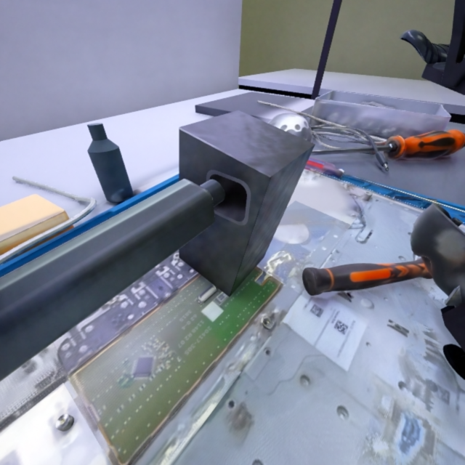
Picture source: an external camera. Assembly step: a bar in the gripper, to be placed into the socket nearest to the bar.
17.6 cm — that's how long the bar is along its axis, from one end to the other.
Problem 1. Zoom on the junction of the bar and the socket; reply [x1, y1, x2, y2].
[50, 90, 290, 330]
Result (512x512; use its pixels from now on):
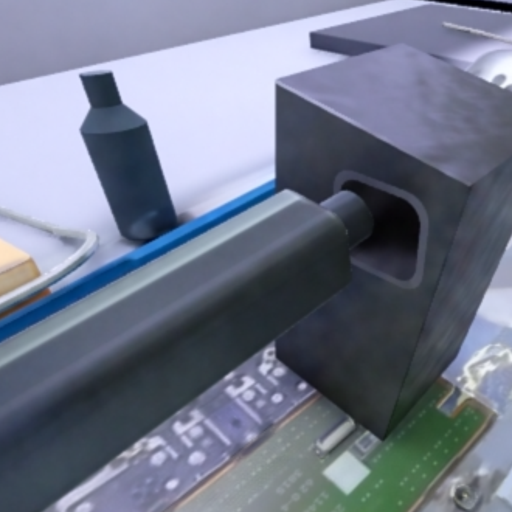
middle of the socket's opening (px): (377, 231)
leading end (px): (355, 214)
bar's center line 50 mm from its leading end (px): (91, 382)
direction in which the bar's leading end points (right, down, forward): [0.66, -0.54, 0.52]
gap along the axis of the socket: 0.0028 m
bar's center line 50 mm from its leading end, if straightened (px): (93, 375)
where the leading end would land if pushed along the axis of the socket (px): (364, 208)
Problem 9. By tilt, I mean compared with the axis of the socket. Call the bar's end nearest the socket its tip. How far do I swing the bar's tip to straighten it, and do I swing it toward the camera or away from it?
8°, away from the camera
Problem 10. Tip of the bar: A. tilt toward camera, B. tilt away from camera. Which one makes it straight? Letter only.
B
